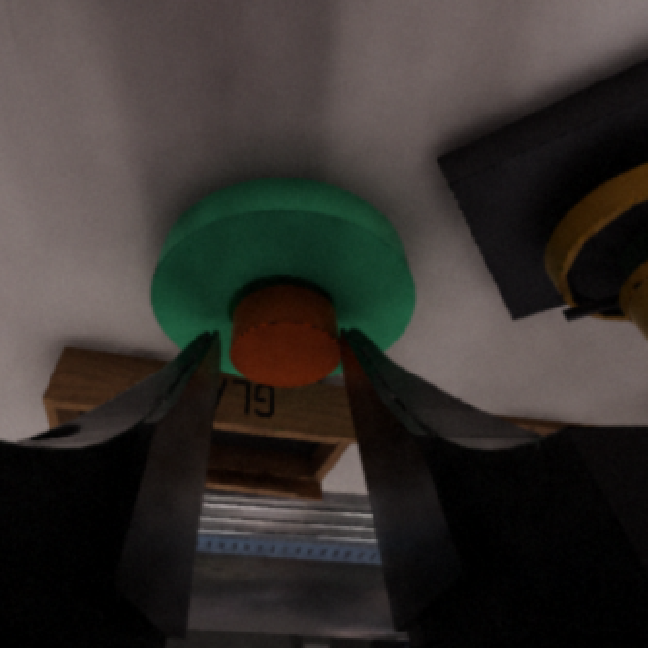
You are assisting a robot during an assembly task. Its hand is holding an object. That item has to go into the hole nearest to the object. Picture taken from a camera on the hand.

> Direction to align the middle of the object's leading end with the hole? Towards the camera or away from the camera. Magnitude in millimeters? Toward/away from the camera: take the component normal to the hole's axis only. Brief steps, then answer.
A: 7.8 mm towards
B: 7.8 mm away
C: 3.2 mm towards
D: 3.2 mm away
Leading end at (284, 320), hole at (281, 313)
Gap along the axis ≈ 0.7 mm
Pushed straight in, it lands at (284, 319)
Its miss has a component of 5.8 px away from the camera
Scale that way ≈ 1.81 px/mm
Offset = 5.8 / 1.81 = 3.2 mm
Answer: C
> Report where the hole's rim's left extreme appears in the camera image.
(227, 312)
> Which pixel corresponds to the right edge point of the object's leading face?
(336, 320)
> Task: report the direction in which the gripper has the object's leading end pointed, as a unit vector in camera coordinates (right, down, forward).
[0.02, -0.64, 0.77]
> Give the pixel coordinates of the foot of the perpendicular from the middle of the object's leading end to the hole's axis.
(281, 314)
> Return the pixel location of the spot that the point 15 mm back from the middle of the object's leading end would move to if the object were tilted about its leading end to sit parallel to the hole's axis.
(284, 358)
